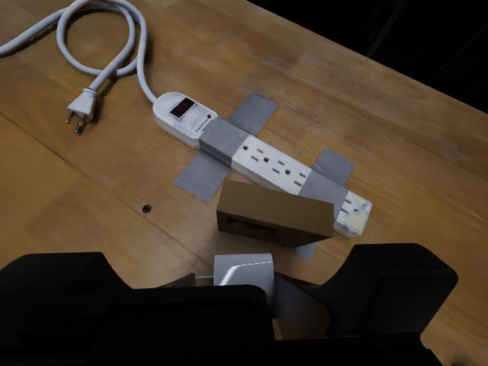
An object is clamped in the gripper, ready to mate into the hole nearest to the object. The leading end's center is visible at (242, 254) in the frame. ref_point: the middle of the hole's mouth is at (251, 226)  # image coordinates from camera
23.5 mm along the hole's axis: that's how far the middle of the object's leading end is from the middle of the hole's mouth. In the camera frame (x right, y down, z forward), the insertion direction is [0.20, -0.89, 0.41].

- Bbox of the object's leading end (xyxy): [214, 252, 271, 256]
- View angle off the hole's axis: 77.7°
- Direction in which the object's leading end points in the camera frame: [-0.04, -0.92, 0.40]
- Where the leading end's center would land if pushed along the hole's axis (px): (248, 224)
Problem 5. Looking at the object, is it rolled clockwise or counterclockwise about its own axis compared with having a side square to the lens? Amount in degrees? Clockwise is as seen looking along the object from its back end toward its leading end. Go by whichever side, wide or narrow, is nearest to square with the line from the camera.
Clockwise, 2.5°
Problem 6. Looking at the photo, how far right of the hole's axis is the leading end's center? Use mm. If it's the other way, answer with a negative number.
-2.4
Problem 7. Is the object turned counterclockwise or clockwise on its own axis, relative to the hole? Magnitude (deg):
Counterclockwise, 3.1°
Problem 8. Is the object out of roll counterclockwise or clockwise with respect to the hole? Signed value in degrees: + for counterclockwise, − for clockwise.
3.1
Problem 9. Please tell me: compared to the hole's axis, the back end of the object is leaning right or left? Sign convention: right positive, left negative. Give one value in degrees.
13.8
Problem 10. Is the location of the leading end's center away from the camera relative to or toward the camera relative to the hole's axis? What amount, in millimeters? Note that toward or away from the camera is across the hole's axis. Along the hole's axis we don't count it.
Can't tell exactly from this view: somewhere between 11.0 mm toward and 5.0 mm away. A closer look or another angle would help.
